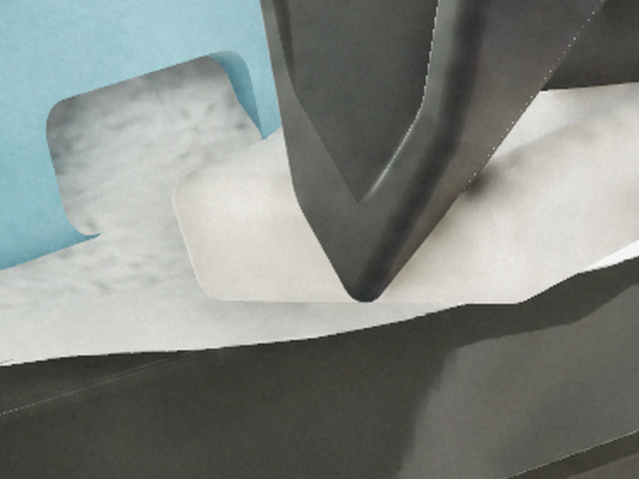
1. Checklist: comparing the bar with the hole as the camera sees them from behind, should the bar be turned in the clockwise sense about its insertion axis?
Yes
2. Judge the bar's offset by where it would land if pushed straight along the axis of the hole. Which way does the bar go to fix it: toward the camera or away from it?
Toward the camera, 1 mm.
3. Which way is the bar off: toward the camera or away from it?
Away from the camera, 1 mm.
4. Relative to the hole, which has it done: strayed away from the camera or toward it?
away
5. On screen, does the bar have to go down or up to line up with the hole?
Up
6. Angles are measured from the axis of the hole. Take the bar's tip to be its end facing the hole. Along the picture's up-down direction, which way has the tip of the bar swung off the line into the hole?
Downward
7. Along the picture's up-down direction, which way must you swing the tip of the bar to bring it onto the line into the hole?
Upward
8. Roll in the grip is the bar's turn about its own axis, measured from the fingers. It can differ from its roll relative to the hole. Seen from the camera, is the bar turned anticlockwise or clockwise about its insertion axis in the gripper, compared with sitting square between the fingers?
Anticlockwise
